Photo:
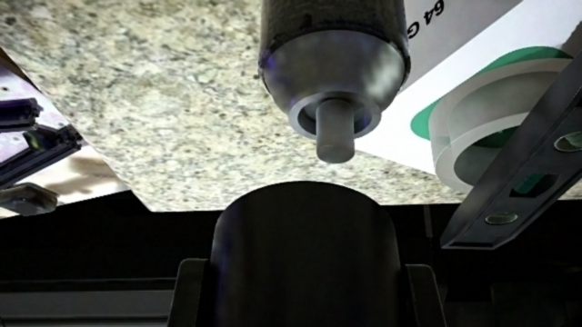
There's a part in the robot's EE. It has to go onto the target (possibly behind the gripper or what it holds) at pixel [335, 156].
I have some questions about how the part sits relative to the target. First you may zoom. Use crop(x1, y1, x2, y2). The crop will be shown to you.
crop(200, 17, 510, 327)
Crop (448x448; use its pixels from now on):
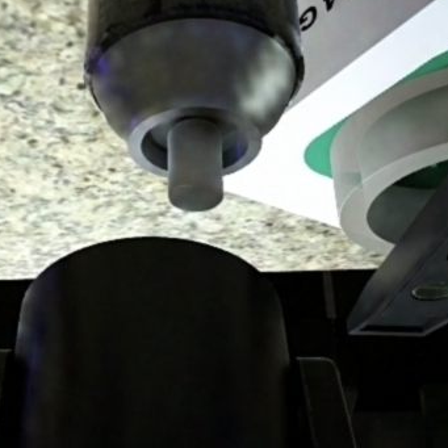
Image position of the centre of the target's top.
(195, 201)
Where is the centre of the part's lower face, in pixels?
(150, 322)
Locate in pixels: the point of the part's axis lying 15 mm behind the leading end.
(150, 389)
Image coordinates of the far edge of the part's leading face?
(154, 392)
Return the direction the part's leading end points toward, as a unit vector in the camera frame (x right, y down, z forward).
[0.02, -0.71, 0.70]
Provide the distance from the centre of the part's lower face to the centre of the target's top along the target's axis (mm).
27.5
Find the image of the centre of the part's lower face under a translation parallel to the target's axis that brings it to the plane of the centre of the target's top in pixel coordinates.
(151, 201)
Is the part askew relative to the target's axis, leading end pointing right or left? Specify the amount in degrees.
1° left
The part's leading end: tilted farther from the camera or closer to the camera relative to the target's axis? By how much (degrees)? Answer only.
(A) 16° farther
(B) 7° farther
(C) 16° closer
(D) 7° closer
A
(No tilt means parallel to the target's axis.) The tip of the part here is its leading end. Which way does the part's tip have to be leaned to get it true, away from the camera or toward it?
Toward
